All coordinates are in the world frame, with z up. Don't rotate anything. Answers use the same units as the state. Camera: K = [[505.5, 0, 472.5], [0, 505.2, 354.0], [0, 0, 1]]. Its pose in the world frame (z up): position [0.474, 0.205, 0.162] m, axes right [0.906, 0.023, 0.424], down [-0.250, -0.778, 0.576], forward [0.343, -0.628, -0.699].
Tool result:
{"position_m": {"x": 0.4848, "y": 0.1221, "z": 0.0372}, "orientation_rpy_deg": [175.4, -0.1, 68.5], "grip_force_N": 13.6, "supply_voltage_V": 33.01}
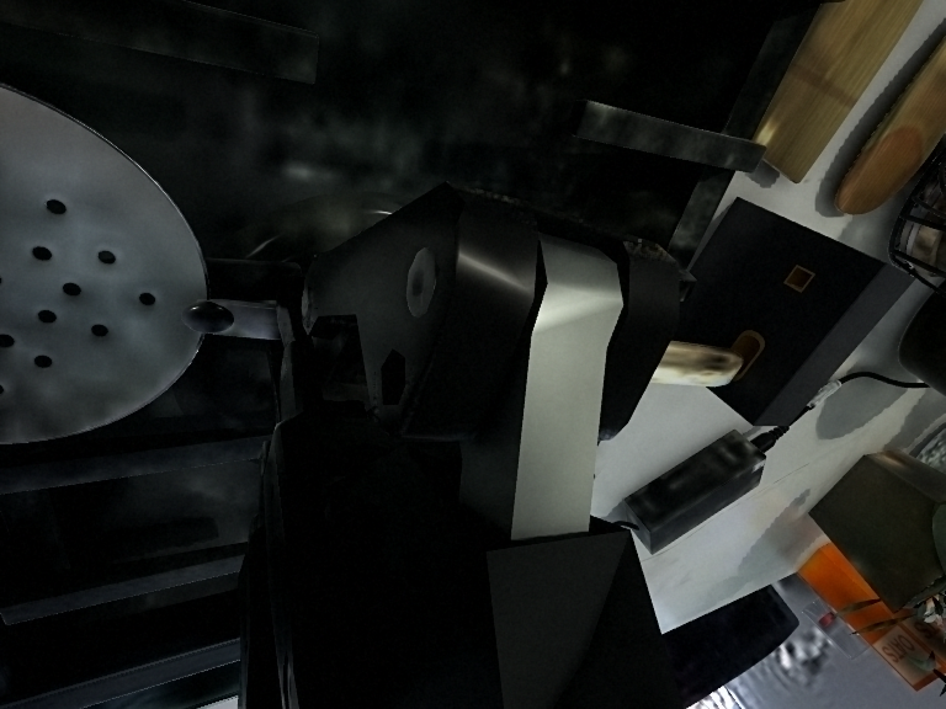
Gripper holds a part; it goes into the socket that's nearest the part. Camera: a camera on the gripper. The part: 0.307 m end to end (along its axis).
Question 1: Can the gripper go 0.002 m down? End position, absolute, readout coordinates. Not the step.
{"x": 0.4848, "y": 0.1221, "z": 0.0352}
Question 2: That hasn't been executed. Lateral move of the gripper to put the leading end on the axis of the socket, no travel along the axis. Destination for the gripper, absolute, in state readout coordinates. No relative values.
{"x": 0.4876, "y": 0.1286, "z": 0.0362}
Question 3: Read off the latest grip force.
13.6 N
